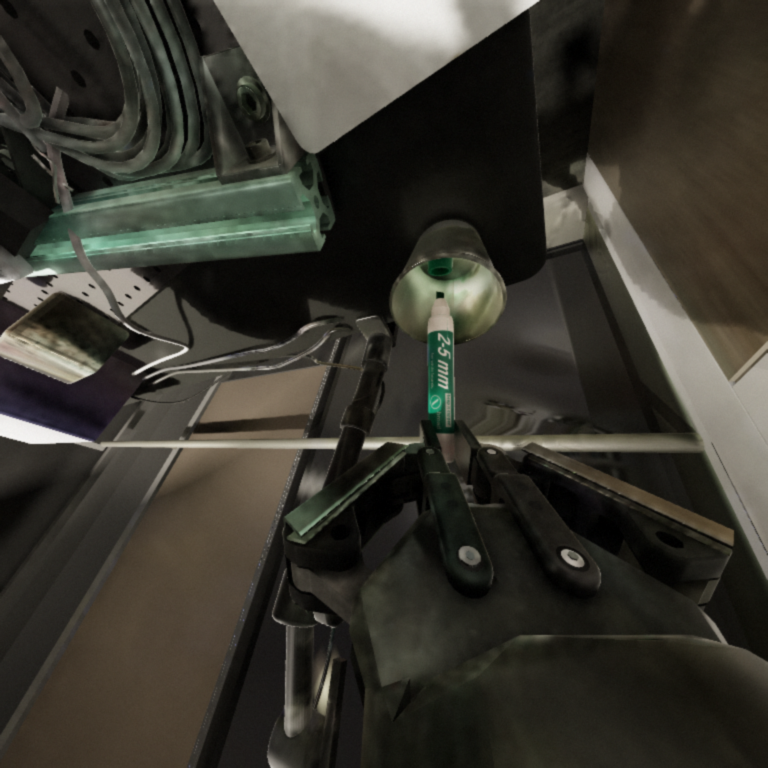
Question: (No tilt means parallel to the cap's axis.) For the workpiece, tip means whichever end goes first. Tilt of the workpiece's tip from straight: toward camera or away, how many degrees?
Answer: Away, 9°

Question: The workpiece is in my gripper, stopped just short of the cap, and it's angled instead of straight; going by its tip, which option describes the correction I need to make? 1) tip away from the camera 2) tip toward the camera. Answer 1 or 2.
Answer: 2
